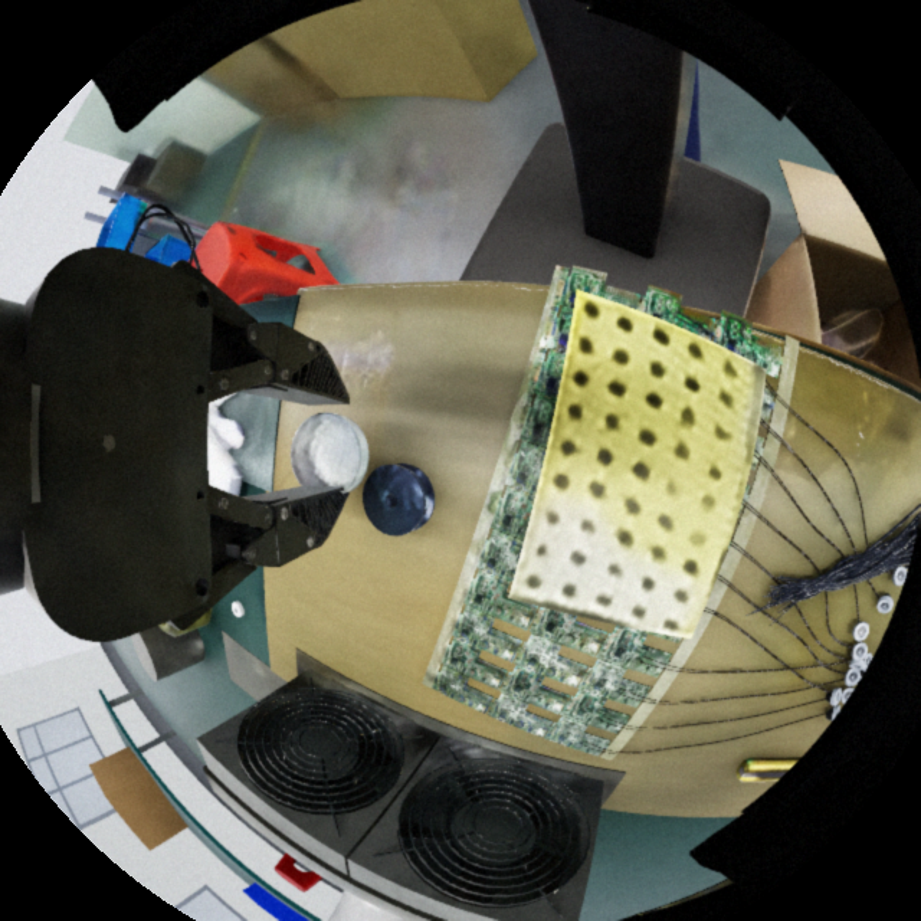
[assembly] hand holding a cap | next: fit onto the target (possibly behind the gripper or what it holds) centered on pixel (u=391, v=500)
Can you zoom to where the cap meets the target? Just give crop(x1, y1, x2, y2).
crop(190, 280, 440, 530)
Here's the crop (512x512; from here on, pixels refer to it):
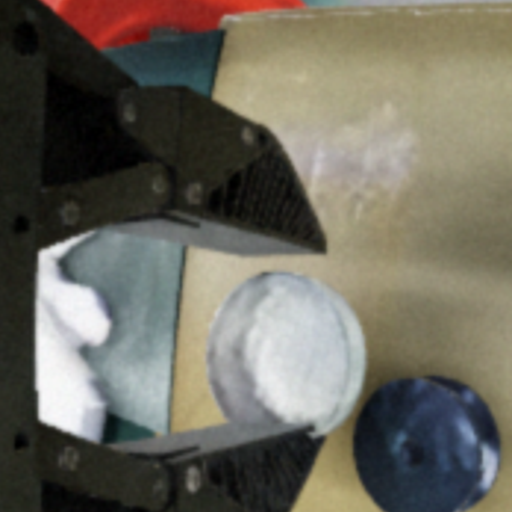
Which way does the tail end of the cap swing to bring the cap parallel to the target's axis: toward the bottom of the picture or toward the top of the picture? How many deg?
up, 2 degrees
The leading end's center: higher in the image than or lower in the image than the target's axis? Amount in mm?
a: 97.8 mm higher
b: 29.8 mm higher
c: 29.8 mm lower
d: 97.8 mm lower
b
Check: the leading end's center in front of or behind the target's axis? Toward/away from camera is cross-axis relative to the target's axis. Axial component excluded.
behind
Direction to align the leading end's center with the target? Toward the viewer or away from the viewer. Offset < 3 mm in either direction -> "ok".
toward
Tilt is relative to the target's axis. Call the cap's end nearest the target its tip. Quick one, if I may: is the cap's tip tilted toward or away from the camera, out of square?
Away
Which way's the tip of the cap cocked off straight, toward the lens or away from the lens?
Away
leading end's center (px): (290,359)
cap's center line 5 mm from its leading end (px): (280,359)
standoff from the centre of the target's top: 16.7 mm
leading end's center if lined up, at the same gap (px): (377,462)
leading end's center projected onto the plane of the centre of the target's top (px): (328,357)
